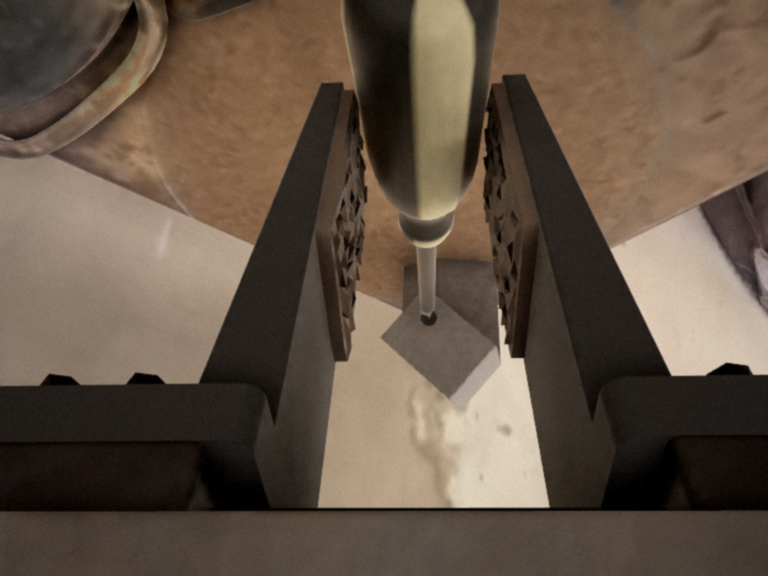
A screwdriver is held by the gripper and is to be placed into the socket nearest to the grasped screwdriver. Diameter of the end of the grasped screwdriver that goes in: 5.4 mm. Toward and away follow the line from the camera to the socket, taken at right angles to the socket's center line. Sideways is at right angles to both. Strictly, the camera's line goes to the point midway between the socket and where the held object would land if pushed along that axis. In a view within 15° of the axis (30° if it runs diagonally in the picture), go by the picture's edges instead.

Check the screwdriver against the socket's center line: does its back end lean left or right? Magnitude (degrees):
7 degrees right
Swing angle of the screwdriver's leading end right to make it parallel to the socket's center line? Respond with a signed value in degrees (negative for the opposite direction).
7
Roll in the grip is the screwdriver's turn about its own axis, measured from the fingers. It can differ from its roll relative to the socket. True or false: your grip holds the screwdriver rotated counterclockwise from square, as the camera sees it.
False
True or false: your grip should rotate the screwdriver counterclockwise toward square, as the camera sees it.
True
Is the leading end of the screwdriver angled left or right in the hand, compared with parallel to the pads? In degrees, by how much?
0 degrees
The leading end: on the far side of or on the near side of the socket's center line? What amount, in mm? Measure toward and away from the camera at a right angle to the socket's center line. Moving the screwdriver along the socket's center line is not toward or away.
1 mm to the near side
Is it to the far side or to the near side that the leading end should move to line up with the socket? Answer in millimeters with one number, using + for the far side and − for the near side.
1
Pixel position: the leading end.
[427, 314]
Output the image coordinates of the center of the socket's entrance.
[428, 317]
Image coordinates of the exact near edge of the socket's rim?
[433, 324]
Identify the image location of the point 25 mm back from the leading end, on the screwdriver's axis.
[427, 297]
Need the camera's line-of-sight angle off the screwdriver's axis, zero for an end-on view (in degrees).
14
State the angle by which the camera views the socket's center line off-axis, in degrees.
15
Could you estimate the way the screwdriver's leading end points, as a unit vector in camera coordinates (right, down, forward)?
[0.07, 0.27, 0.96]
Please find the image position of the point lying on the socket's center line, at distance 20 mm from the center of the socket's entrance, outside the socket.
[421, 305]
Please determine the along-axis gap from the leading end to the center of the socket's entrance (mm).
7
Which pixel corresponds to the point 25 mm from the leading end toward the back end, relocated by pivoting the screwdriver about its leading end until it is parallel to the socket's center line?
[417, 298]
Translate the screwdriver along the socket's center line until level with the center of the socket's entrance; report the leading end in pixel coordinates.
[429, 318]
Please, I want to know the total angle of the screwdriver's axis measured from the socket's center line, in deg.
8
